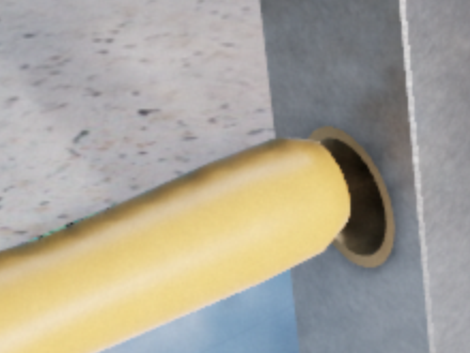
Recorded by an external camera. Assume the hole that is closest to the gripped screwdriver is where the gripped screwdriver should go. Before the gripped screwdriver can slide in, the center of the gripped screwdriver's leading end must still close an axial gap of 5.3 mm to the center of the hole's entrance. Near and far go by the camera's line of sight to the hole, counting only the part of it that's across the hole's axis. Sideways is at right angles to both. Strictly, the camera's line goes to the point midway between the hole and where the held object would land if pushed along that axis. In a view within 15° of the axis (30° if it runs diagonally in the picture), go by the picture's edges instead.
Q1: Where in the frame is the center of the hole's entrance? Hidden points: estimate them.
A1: [346, 196]
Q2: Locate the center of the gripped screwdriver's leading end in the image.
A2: [328, 180]
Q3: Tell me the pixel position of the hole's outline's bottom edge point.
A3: [370, 255]
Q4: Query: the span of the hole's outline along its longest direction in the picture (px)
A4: 125 px
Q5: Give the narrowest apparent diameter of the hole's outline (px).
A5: 64 px
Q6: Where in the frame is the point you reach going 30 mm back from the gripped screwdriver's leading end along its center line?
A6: [107, 277]
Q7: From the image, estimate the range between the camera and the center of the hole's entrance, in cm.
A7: 14.3 cm
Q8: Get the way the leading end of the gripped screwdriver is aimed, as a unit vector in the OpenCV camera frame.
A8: [0.85, -0.24, 0.47]
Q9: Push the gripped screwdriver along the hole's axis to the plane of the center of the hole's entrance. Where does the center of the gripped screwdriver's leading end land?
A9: [362, 166]
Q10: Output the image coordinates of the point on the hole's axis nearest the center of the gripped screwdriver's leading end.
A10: [313, 210]
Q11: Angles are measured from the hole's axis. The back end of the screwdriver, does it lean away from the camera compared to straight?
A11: Yes
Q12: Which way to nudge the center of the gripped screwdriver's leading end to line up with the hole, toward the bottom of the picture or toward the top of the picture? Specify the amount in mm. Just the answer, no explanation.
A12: Down, 3 mm
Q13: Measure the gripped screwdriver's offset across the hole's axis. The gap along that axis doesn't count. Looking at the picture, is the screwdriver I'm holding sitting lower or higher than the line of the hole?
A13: higher
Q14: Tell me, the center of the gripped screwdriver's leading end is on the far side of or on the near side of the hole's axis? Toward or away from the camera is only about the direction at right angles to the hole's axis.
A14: Near side
